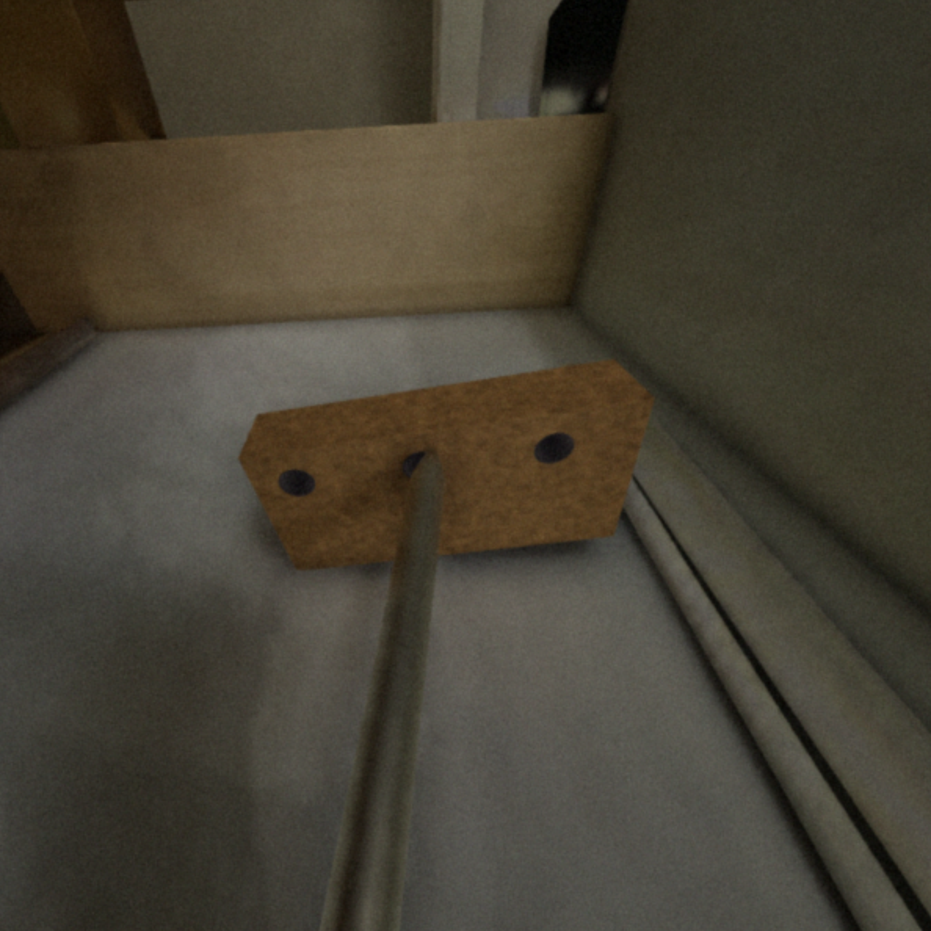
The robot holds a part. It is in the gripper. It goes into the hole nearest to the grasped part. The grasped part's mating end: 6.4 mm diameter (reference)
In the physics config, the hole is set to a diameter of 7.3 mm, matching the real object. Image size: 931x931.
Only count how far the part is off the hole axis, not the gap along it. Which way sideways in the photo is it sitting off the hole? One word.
right
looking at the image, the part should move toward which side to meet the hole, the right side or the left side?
the left side
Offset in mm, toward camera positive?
4.8 mm
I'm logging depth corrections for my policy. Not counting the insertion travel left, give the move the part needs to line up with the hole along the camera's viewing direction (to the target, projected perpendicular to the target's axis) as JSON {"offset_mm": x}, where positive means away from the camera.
{"offset_mm": 4.8}
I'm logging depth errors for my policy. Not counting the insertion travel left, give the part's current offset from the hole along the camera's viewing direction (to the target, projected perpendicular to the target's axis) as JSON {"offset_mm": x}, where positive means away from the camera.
{"offset_mm": -4.8}
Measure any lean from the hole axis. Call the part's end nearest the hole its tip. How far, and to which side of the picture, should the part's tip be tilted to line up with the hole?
11° to the left
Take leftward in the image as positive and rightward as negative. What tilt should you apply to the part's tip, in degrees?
11°
